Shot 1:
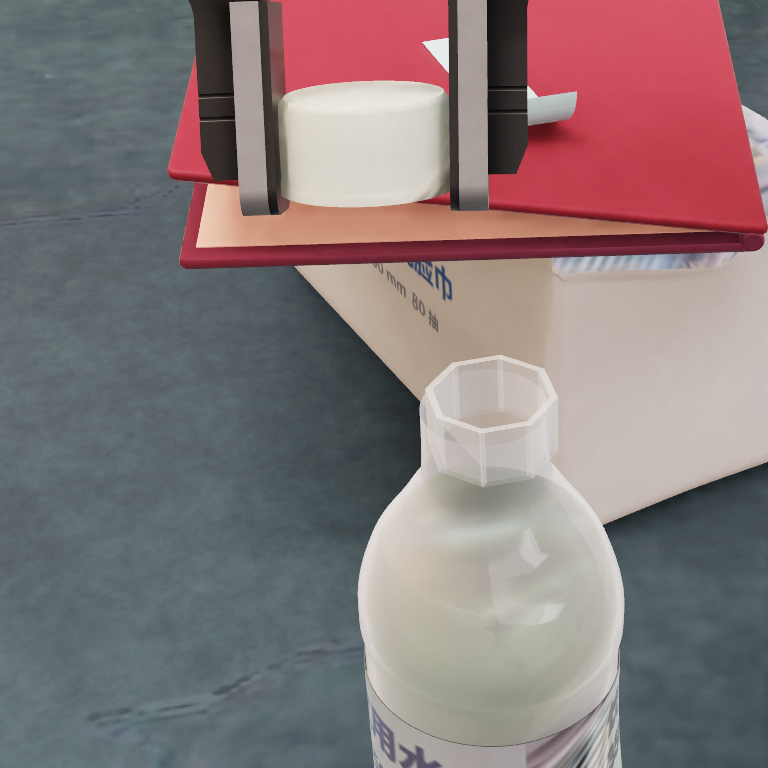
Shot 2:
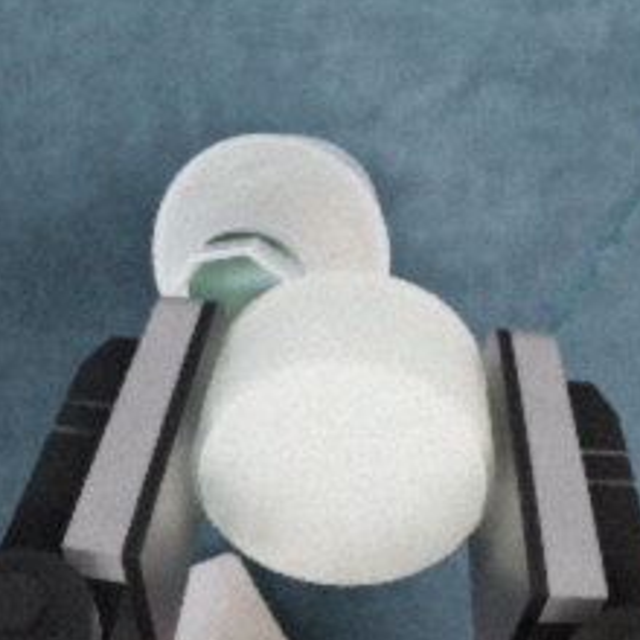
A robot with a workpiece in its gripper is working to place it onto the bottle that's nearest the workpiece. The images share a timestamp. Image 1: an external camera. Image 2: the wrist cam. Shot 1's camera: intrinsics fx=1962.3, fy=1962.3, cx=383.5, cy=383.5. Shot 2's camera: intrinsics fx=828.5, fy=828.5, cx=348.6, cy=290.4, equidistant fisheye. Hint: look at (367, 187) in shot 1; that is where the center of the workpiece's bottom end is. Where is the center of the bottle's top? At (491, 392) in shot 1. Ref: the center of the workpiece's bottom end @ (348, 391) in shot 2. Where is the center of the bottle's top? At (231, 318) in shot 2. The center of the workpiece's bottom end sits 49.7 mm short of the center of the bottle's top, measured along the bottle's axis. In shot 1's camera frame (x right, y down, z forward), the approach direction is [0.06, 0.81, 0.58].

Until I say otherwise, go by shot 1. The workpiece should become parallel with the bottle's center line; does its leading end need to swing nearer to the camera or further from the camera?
further
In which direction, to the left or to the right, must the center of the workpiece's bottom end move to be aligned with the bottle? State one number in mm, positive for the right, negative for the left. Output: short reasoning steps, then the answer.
Leading end at (367, 187), bottle at (491, 392)
Gap along the axis ≈ 49.7 mm
Pushed straight on, it lands at (383, 408)
Its miss has a component of 108.5 px to the left
Scale that way ≈ 5.11 px/mm
Offset = 108.5 / 5.11 = 21.2 mm
So: +21.2
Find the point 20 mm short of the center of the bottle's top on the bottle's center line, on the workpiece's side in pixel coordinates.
(488, 308)
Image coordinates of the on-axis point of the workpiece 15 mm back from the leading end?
(363, 105)
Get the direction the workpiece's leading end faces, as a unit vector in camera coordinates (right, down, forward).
[0.04, 0.95, 0.31]
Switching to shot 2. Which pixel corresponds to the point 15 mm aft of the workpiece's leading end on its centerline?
(342, 477)
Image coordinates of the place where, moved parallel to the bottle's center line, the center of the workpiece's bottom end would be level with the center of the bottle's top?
(352, 305)
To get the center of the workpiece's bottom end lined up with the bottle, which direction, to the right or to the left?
left
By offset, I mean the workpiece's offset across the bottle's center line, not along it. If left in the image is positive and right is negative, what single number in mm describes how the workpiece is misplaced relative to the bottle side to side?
-21.4 mm
